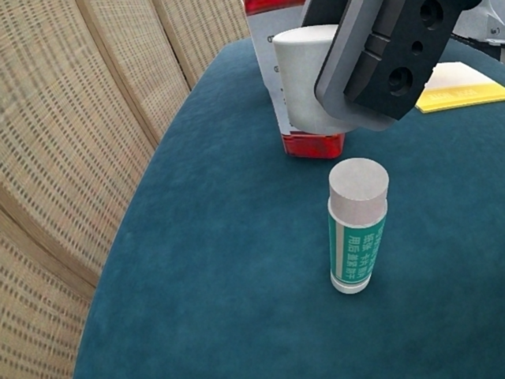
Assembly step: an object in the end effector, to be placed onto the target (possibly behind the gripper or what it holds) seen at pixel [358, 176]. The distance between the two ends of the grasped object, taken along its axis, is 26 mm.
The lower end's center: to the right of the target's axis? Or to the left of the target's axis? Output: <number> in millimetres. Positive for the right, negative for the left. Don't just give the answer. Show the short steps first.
Lower end at (327, 113), target at (358, 176)
Gap along the axis ≈ 23.5 mm
Pushed straight on, it lands at (333, 169)
Its miss has a component of 25.1 px to the left
Scale that way ≈ 2.7 px/mm
Offset = 25.1 / 2.7 = 9.3 mm
Final answer: -9.3
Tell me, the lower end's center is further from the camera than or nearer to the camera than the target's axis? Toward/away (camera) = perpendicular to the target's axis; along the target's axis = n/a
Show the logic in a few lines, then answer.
Lower end at (327, 113), target at (358, 176)
Gap along the axis ≈ 23.5 mm
Pushed straight on, it lands at (333, 169)
Its miss has a component of 7.8 px further from the camera
Scale that way ≈ 1.87 px/mm
Offset = 7.8 / 1.87 = 4.2 mm
Final answer: further
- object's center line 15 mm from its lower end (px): (323, 68)
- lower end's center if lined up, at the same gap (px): (358, 118)
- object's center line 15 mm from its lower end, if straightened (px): (321, 68)
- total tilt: 2 deg
